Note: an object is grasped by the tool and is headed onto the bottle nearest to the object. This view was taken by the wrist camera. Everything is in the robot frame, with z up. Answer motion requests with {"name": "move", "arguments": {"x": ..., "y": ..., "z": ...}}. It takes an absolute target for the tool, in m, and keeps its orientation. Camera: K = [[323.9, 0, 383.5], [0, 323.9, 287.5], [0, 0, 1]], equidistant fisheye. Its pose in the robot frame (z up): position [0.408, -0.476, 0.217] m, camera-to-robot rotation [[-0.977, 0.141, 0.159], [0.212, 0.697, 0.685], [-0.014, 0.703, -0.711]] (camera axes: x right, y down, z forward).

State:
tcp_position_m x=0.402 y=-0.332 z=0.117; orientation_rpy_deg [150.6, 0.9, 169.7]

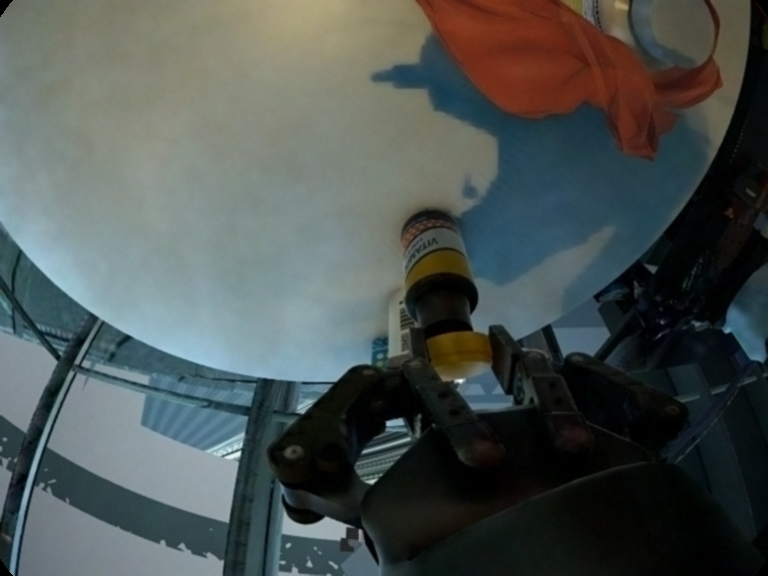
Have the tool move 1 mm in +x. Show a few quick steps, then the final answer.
Now at x=0.402 y=-0.332 z=0.117
Move by x=0.001 y=0.000 z=0.000
x: 0.402 + 0.001 = 0.403
y: -0.332 + 0.000 = -0.332
z: 0.117 + 0.000 = 0.117
So: {"name": "move", "arguments": {"x": 0.403, "y": -0.332, "z": 0.117}}
